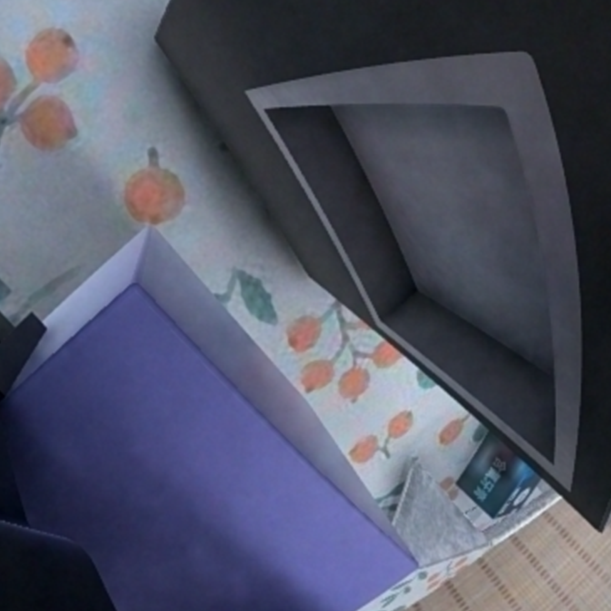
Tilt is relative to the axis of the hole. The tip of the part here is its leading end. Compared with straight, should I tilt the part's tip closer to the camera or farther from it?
Farther from the camera.
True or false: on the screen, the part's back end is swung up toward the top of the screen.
False
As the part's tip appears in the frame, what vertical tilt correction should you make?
Tip tilted down
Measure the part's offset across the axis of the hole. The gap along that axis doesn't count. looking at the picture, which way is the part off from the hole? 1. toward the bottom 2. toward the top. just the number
2
